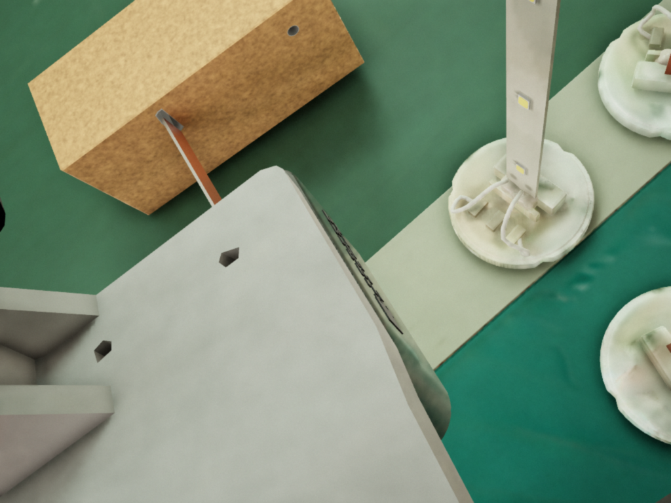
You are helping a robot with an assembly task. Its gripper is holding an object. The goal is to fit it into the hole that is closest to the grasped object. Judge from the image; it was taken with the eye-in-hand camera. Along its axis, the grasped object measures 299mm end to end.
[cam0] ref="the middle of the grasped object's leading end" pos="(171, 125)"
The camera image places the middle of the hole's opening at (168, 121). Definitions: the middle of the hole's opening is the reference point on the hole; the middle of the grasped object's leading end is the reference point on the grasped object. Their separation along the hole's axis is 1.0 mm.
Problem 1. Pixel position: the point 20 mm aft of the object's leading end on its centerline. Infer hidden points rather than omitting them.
(197, 172)
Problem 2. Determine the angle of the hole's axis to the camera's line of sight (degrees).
50 deg
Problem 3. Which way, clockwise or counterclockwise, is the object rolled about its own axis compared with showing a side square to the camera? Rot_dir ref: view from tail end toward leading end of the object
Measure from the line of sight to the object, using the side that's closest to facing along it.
Counterclockwise
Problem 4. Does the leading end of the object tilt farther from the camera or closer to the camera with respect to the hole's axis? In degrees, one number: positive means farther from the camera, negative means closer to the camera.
0
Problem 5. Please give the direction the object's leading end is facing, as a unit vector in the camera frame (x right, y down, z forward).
[-0.49, -0.78, 0.38]
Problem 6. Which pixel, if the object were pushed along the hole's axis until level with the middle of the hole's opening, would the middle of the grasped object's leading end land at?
(170, 122)
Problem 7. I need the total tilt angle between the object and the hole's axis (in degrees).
2 deg
